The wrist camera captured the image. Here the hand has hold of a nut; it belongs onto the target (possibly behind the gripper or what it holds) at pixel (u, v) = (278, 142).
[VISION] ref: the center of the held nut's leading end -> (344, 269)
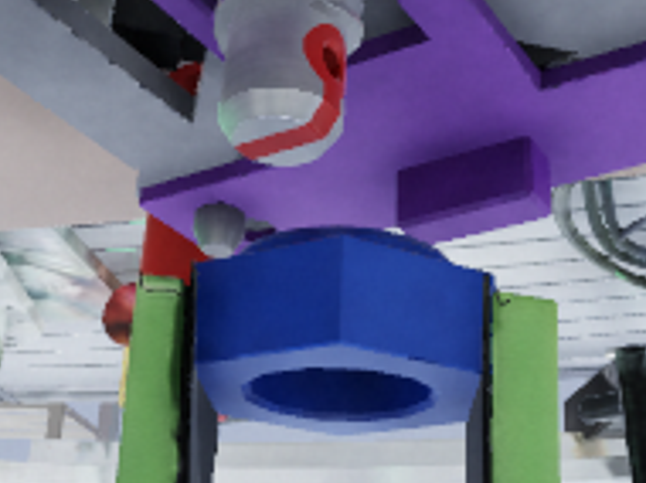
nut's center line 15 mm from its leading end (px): (340, 388)
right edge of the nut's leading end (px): (459, 274)
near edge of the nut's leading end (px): (351, 221)
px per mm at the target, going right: 7.9
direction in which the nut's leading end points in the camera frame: [0.02, -0.87, 0.50]
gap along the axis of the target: 0.0160 m
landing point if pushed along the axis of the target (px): (349, 155)

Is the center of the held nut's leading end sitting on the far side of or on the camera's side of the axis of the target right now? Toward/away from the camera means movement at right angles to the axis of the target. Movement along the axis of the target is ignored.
far side

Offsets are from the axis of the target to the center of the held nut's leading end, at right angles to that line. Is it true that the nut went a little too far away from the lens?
Yes
